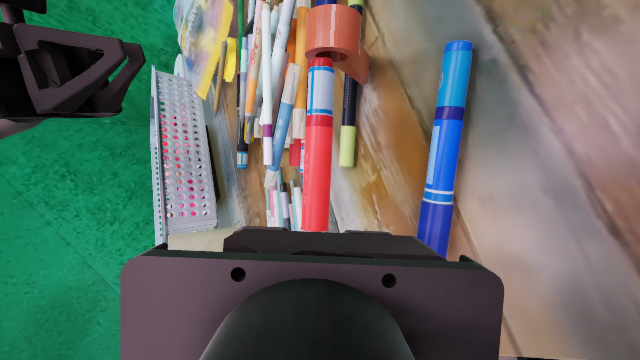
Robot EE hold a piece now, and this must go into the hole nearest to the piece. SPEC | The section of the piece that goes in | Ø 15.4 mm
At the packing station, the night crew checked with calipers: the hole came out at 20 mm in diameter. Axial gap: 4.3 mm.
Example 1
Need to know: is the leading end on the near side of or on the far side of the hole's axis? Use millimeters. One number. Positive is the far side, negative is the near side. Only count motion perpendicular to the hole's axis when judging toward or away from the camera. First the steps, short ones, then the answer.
Leading end at [322, 60], hole at [331, 56]
Gap along the axis ≈ 4.3 mm
Pushed straight in, it lands at [322, 53]
Its miss has a component of 3.2 px to the near side
Scale that way ≈ 0.57 px/mm
Offset = 3.2 / 0.57 = 5.6 mm
Final answer: -5.6

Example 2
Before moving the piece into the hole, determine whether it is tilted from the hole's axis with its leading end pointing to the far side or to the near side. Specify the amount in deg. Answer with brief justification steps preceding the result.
If it were straight, the piece would be seen about 73° from end-on
It's seen about 69° from end-on
Its back end leans 73 - 69 = 4° to the near side, so its leading end points to the far side
Final answer: 4° to the far side
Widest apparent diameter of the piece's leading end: 23 px
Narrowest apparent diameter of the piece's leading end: 9 px
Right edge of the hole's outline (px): [348, 57]
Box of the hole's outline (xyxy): [315, 51, 348, 62]
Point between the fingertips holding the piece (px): [314, 255]
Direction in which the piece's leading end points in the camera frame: [0.04, -1.00, -0.04]
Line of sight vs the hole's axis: 72°
